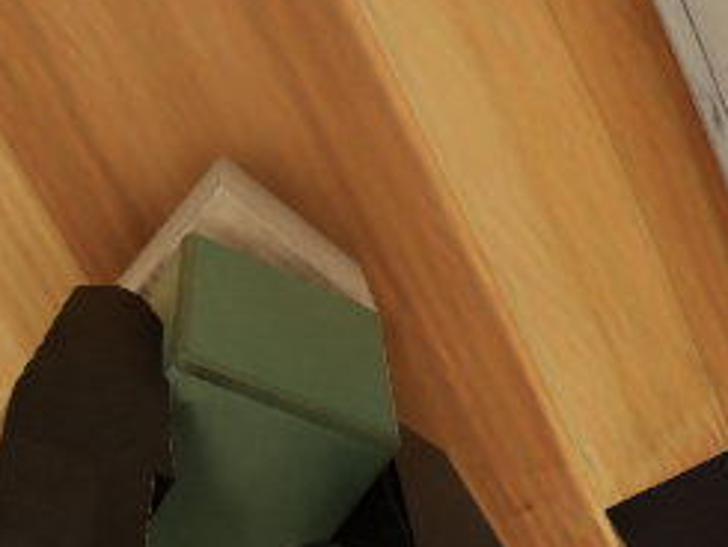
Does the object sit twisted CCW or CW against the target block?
It sits twisted 13° CCW.
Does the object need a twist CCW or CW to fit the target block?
It needs a 13° twist CW.
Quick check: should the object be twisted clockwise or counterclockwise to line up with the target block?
clockwise
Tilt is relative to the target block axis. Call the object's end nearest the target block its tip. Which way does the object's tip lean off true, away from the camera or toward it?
Toward
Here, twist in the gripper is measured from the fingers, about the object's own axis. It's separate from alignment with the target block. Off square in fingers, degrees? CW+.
-2°
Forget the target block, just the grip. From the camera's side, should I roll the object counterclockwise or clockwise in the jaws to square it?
clockwise
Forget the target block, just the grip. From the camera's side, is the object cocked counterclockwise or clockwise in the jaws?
counterclockwise
